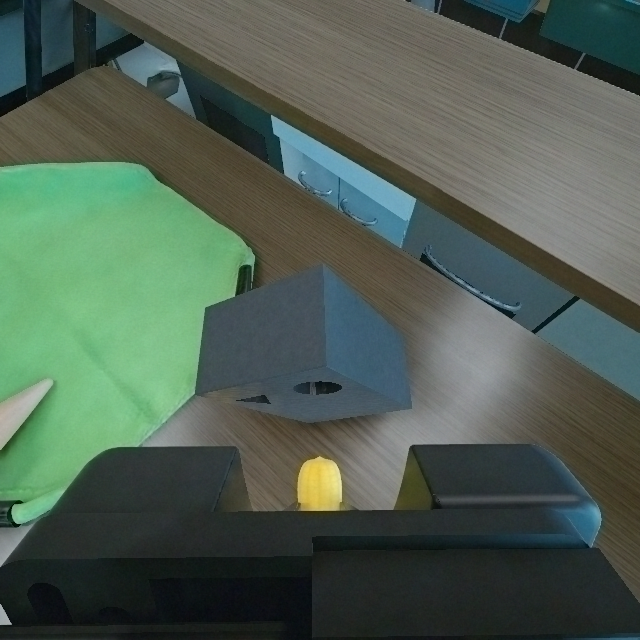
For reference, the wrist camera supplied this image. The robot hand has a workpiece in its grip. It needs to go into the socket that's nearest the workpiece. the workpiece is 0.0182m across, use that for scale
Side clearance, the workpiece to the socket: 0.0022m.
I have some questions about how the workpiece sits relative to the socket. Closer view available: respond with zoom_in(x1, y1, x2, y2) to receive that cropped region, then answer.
zoom_in(210, 360, 440, 590)
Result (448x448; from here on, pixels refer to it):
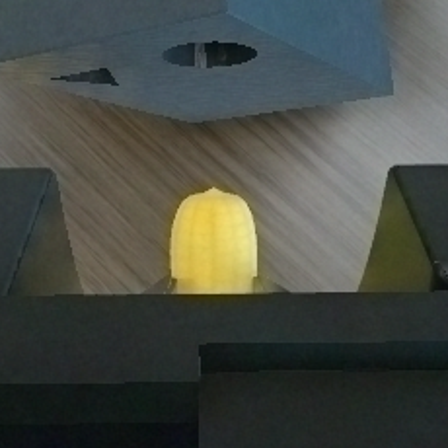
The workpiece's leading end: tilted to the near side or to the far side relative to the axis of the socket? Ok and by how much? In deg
near side, 12°
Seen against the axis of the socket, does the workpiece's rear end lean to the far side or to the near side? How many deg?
far side, 12°
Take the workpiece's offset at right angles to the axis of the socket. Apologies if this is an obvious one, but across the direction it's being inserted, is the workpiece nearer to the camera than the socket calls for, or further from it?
nearer
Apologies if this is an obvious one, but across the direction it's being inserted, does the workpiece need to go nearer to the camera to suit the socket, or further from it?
further
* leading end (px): [213, 187]
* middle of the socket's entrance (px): [209, 55]
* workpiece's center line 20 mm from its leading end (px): [214, 289]
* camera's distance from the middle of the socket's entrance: 17.2 cm
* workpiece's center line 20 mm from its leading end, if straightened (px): [215, 292]
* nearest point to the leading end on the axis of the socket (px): [212, 188]
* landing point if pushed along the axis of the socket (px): [209, 52]
